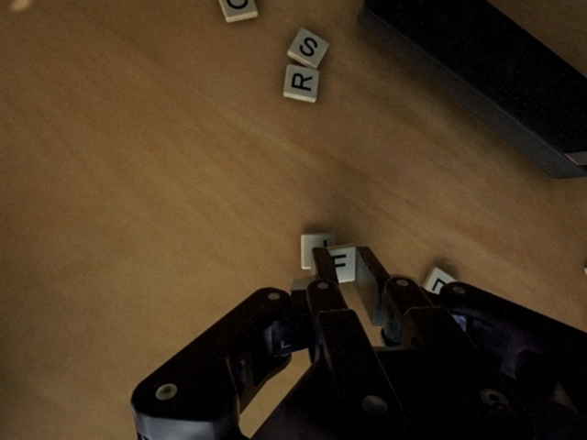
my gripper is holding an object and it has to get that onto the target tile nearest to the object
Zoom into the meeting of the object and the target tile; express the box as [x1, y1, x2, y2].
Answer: [300, 210, 400, 310]
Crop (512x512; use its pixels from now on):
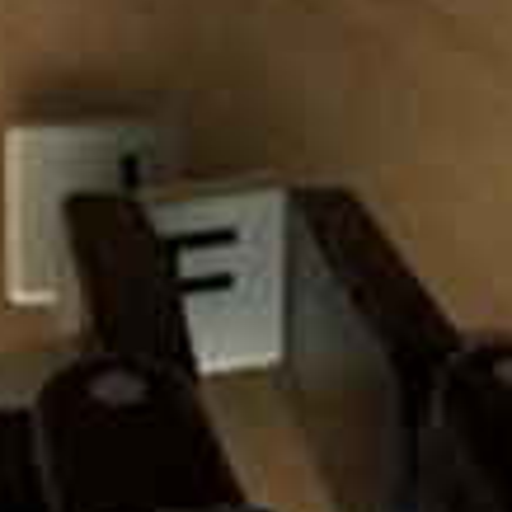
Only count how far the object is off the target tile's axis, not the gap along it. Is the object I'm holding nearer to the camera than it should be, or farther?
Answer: It's farther than it should be.
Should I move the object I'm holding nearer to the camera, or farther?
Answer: I should move it nearer.
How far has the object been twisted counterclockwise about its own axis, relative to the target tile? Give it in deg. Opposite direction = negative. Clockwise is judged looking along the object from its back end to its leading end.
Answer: 9
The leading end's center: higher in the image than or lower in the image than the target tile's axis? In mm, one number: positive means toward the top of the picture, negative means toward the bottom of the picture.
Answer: -6.9
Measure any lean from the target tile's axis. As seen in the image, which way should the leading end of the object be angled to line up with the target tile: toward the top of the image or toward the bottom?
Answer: bottom
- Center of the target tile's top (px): (101, 209)
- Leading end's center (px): (196, 270)
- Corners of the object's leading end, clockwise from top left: (92, 194), (281, 167), (297, 344), (112, 371)
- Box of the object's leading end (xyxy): [92, 167, 297, 371]
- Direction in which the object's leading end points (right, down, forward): [-0.06, -0.23, 0.97]
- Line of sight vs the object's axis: 23°
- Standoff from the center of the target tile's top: 7.1 mm
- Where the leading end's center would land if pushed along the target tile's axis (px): (174, 271)
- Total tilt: 22°
